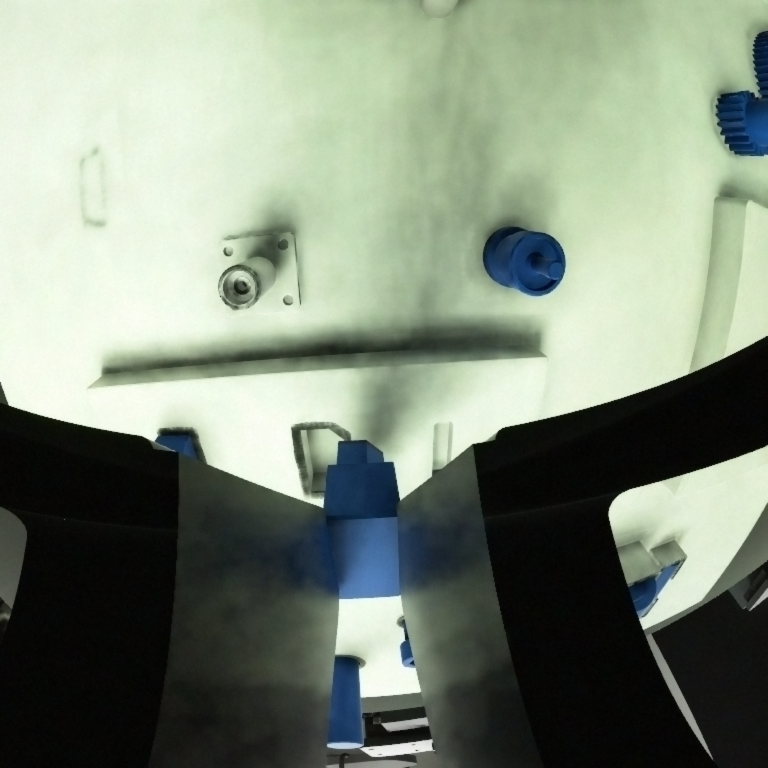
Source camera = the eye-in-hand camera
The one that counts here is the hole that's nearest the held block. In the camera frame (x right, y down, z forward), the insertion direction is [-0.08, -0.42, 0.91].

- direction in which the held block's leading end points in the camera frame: [-0.07, -0.36, 0.93]
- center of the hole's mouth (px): (325, 462)
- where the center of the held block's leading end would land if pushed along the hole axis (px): (361, 449)
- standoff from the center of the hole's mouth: 11 mm
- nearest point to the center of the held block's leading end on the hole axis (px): (323, 490)

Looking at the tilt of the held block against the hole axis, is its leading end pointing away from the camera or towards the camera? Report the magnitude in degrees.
away, 3°

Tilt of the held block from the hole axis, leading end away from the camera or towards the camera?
away

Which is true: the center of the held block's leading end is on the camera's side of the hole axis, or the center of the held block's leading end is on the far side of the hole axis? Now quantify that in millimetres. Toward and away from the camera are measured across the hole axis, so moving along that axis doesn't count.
camera's side, 4 mm

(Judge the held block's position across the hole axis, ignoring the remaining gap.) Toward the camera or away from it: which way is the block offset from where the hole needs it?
Toward

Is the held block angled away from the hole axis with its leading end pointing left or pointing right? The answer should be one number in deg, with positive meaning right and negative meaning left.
1

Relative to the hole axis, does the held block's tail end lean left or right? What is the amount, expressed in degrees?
left, 1°

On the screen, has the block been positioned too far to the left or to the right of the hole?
It has been positioned too far to the right.

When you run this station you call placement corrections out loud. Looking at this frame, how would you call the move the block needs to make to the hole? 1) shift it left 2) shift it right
1
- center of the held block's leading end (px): (362, 476)
